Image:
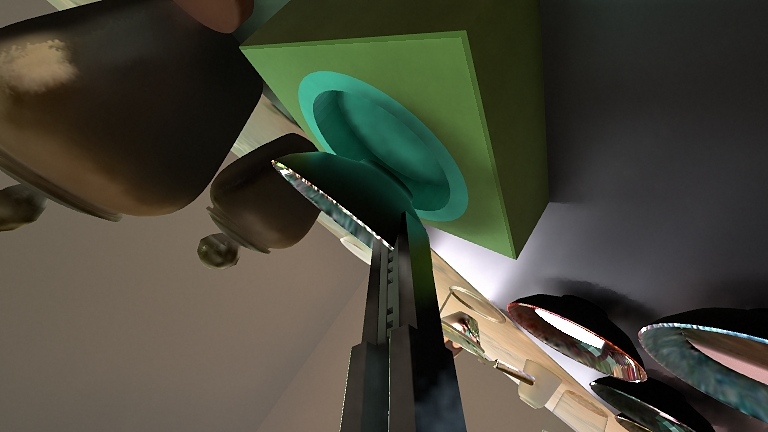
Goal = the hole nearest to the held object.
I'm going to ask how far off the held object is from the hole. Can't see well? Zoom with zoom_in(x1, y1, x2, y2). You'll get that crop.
zoom_in(280, 10, 550, 280)
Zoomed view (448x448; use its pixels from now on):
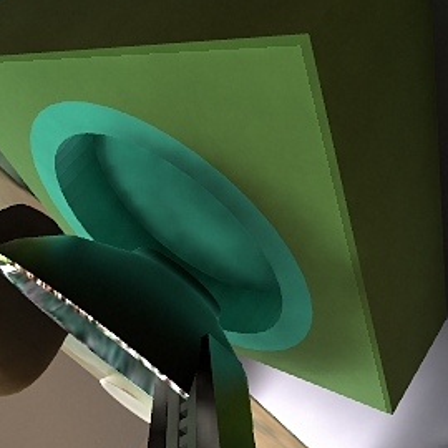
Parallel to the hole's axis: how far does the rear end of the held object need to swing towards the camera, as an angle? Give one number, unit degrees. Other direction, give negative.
7.1
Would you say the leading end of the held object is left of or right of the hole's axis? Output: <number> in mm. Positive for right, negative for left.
9.2
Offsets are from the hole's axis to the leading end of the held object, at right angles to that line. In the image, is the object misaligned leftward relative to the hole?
No
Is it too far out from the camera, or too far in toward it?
Too far out from the camera, 3.4 mm.
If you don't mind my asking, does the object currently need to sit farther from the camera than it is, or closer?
closer
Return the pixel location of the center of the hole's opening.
(163, 247)
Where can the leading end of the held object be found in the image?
(178, 282)
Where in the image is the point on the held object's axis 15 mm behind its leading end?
(144, 325)
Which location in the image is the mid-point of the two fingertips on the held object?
(199, 367)
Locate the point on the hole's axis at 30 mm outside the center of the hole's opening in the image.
(94, 333)
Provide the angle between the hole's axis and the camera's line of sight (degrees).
66.5
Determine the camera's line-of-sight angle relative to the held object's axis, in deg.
75.5
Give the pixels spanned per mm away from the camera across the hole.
1.5
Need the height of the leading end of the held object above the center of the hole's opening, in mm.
3.9
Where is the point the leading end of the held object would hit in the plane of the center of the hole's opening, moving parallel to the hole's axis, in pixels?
(186, 272)
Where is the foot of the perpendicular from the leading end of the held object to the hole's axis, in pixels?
(154, 257)
